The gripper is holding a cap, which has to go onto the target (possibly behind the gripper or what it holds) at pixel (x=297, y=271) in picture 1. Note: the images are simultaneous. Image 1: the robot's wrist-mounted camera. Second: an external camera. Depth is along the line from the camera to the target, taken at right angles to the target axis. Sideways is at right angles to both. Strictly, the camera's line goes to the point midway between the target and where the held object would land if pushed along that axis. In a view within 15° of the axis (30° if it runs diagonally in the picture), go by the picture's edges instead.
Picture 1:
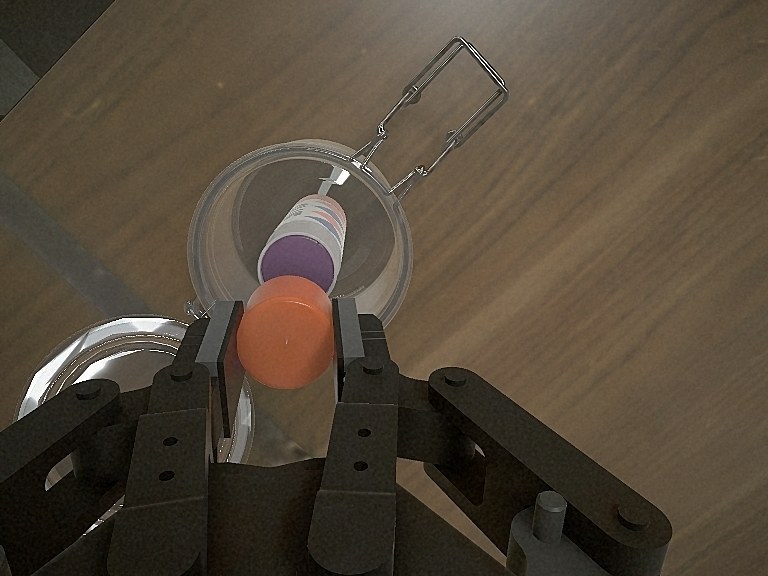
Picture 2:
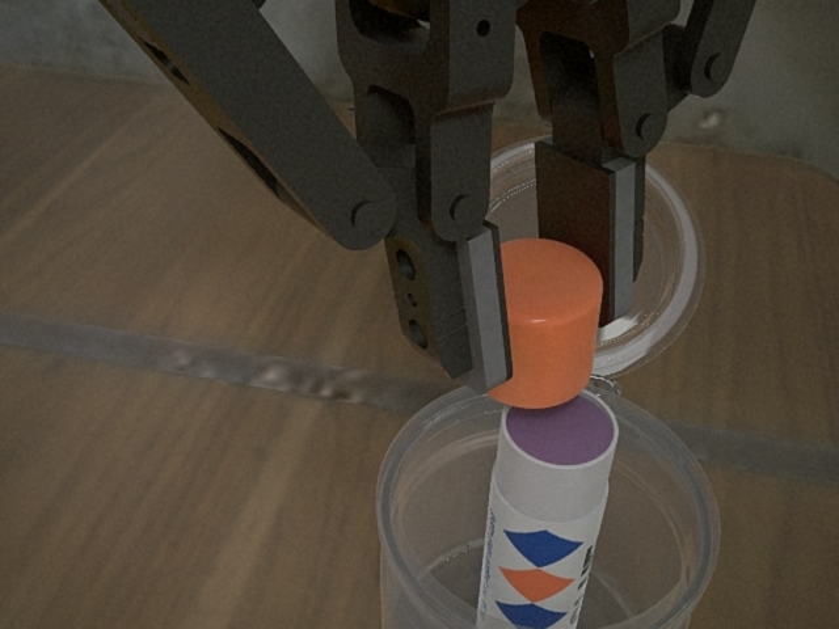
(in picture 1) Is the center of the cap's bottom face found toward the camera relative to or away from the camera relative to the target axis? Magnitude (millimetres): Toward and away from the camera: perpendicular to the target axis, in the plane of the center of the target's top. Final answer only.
Away, 13.2 mm

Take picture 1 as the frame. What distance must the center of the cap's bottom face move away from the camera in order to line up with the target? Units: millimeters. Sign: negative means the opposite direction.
-13.2

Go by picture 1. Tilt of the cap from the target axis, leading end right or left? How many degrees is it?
Left, 3 deg

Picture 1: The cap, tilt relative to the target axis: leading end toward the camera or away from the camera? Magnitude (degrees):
Away, 2 deg

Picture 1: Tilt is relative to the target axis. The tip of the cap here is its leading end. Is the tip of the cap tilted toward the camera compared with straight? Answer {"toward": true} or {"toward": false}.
{"toward": false}
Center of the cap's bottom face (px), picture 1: (289, 318)
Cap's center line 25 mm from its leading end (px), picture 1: (285, 345)
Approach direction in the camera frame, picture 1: [-0.04, -0.26, 0.97]
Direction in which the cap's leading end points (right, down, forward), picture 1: [-0.10, -0.24, 0.96]
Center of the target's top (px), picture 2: (559, 423)
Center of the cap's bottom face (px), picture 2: (529, 362)
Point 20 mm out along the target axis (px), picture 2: (570, 354)
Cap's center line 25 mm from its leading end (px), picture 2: (536, 275)
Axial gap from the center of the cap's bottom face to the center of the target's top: 6.3 mm
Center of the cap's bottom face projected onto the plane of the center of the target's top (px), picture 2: (526, 382)
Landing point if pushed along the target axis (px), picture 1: (292, 312)
